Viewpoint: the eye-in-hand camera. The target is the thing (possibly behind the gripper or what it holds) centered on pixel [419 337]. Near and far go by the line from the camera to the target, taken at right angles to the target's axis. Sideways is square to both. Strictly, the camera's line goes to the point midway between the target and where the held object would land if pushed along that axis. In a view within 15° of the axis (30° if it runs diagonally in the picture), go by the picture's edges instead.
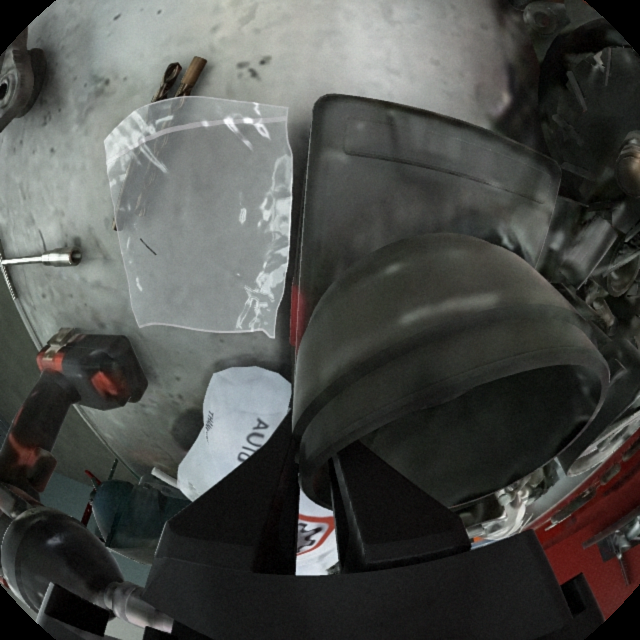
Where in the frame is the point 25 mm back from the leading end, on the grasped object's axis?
(441, 388)
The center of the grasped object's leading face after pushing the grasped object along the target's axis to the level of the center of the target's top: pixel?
(420, 335)
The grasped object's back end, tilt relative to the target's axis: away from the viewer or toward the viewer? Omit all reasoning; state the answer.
Away
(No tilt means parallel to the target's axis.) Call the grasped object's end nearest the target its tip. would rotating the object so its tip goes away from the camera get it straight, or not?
yes
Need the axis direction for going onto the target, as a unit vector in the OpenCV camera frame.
[-0.01, -0.54, 0.84]
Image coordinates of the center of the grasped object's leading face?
(426, 348)
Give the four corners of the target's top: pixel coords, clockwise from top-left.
(323, 97), (564, 169), (445, 443), (297, 445)
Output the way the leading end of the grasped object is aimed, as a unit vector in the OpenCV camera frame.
[0.00, -0.61, 0.79]
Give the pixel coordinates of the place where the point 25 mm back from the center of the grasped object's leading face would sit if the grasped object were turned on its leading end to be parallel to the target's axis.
(442, 384)
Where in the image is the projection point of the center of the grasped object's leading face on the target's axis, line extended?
(425, 349)
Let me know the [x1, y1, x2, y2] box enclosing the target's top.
[297, 97, 564, 445]
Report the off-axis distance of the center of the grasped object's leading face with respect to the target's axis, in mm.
1
